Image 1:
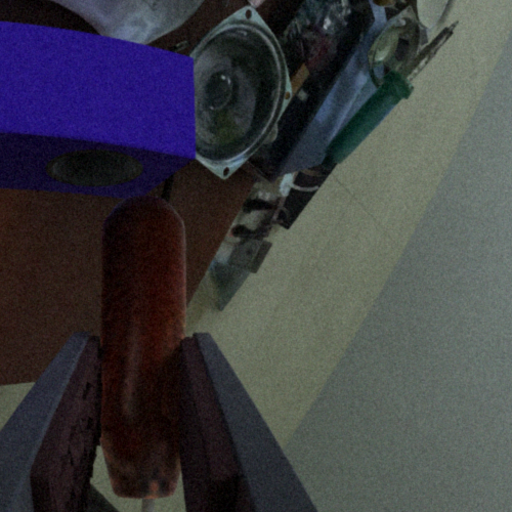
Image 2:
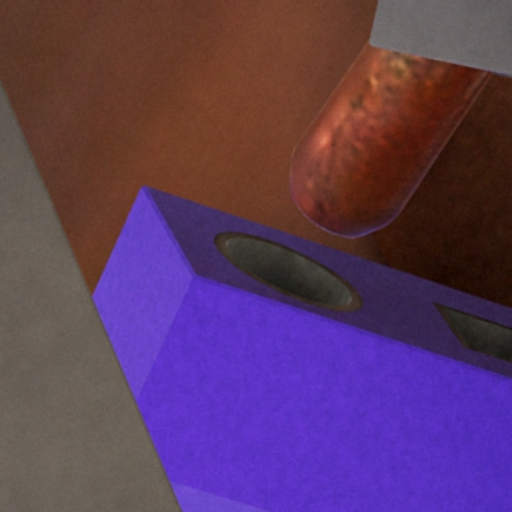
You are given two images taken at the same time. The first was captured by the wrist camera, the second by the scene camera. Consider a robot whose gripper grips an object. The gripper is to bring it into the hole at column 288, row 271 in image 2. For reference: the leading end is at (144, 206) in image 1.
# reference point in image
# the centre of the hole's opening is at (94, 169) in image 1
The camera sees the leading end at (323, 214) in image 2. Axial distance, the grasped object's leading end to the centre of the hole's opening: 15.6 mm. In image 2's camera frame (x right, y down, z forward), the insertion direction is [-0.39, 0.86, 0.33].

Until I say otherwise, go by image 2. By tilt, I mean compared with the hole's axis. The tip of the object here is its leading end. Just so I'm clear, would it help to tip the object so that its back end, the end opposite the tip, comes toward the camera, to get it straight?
No

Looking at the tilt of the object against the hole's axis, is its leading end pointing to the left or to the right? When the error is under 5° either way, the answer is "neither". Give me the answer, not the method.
left

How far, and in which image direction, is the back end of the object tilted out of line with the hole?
9° to the right

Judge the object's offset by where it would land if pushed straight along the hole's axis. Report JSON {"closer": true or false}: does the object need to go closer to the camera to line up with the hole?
{"closer": false}

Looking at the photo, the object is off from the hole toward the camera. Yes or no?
Yes
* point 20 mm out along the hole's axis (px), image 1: (92, 240)
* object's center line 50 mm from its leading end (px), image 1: (140, 429)
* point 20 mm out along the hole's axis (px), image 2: (342, 156)
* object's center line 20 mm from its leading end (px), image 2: (395, 109)
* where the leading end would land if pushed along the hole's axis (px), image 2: (280, 306)
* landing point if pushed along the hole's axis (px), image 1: (144, 146)

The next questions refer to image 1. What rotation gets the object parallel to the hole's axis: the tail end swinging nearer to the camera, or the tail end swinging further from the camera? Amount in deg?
further, 11°

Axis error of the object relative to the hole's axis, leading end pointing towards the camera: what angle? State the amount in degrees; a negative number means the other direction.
-11

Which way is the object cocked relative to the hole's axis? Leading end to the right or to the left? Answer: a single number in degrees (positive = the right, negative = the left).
1

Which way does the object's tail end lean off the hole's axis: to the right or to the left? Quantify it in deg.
left, 1°
